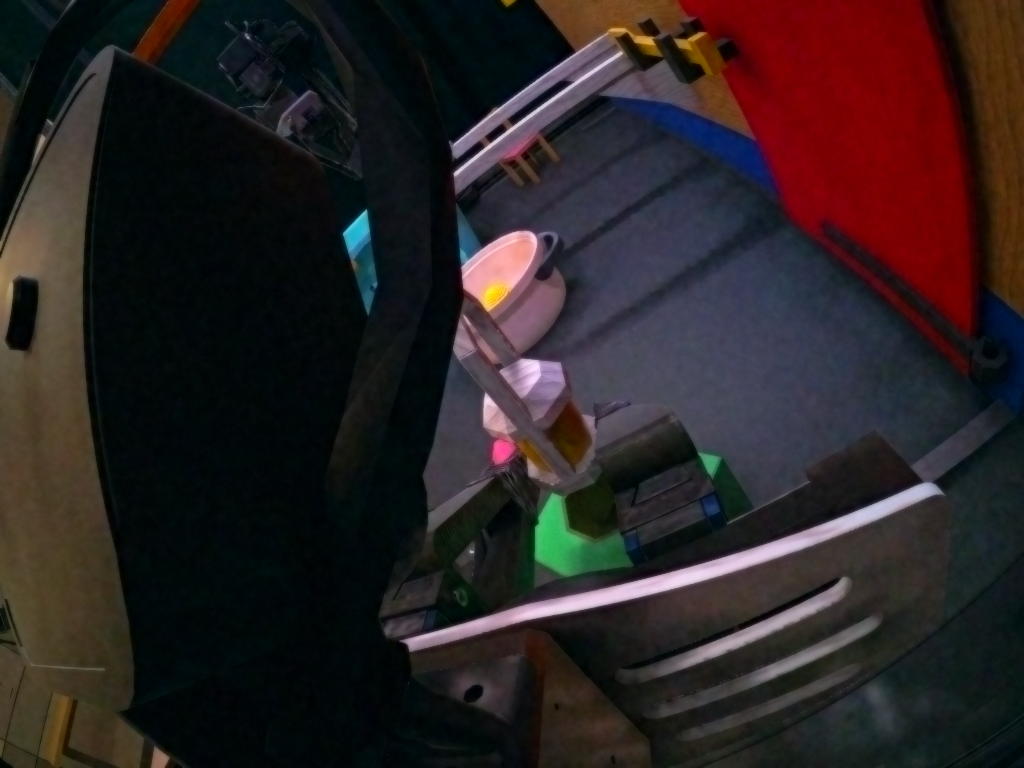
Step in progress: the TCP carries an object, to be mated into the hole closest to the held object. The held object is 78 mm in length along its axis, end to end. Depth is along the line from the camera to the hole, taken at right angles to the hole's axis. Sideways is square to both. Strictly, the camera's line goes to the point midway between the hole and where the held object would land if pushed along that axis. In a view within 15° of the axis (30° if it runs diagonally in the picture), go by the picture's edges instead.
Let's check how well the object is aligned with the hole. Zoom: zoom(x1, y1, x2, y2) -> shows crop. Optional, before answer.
zoom(260, 200, 690, 630)
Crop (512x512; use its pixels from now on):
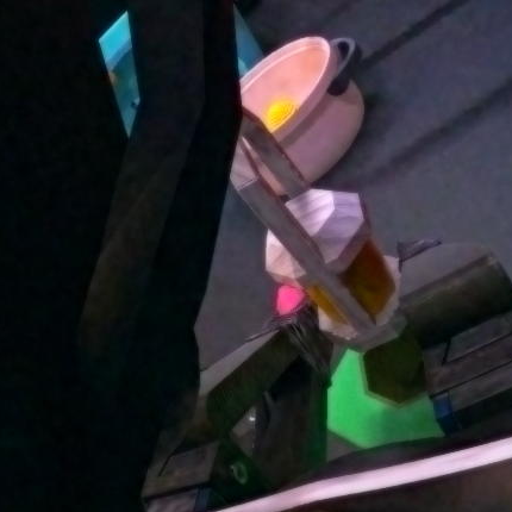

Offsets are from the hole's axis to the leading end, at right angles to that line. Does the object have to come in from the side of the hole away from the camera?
No

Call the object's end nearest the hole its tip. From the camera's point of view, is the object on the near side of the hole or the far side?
The near side.

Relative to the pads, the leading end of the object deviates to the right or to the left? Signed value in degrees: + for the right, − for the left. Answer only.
0

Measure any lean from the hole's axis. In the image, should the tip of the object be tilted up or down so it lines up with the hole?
up

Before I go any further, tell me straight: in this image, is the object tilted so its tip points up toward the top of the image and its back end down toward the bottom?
No
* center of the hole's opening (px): [408, 351]
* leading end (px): [373, 309]
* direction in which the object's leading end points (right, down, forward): [0.53, 0.67, 0.52]
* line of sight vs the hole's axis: 41 degrees
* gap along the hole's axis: 29.9 mm
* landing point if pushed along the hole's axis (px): [420, 350]
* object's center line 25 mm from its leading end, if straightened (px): [324, 266]
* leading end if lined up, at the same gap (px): [360, 310]
